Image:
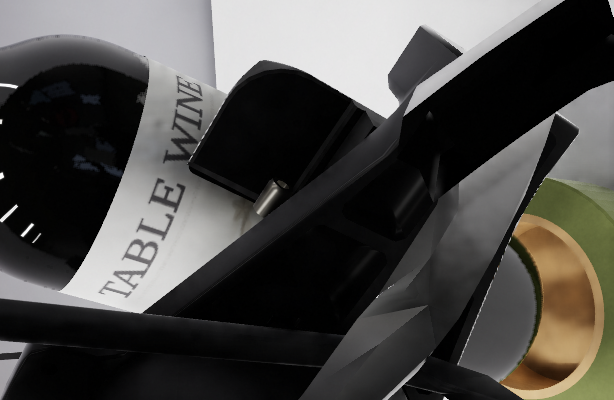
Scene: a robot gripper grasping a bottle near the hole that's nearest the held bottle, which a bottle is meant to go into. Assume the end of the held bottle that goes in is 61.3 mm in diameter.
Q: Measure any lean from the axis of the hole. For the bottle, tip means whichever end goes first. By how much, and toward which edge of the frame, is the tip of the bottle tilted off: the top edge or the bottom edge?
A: 17.1° toward the bottom edge

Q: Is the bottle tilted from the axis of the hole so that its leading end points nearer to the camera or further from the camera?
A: Nearer

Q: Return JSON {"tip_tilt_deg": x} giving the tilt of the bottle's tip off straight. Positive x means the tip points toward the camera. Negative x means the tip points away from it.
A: {"tip_tilt_deg": 2.5}

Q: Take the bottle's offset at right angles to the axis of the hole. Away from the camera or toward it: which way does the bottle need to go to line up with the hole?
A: away
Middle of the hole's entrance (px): (514,304)
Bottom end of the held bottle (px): (476,308)
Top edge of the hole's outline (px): (503,222)
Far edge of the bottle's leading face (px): (420,313)
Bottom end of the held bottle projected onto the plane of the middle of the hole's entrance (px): (521,305)
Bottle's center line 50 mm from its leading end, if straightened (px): (369,316)
